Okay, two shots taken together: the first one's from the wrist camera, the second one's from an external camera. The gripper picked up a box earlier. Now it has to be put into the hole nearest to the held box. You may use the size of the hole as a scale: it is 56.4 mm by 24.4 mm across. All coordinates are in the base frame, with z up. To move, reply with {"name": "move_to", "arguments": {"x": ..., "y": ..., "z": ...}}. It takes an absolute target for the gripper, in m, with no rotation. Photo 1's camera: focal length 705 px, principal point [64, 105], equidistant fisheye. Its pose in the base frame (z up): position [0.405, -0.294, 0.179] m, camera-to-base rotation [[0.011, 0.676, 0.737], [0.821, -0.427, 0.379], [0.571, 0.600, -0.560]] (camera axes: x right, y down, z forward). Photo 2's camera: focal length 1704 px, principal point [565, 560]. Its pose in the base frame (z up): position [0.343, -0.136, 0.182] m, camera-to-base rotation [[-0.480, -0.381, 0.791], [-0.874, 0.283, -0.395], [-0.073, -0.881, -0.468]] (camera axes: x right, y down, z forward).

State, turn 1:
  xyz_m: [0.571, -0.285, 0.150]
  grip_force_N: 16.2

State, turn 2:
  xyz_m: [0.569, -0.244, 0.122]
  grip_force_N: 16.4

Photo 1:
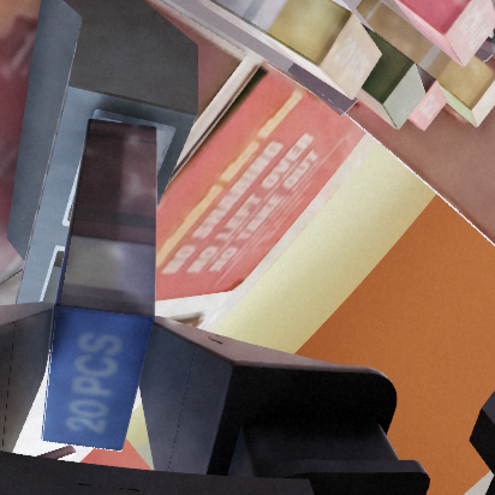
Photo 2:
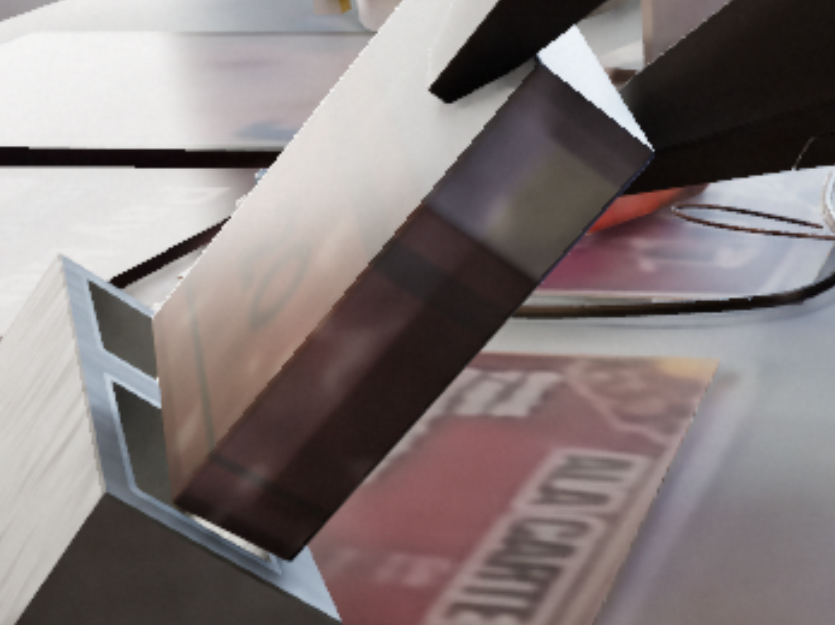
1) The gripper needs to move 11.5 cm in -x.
{"name": "move_to", "arguments": {"x": 0.454, "y": -0.244, "z": 0.122}}
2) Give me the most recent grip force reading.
16.4 N
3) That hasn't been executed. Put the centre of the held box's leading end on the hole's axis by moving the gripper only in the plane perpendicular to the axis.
{"name": "move_to", "arguments": {"x": 0.572, "y": -0.244, "z": 0.122}}
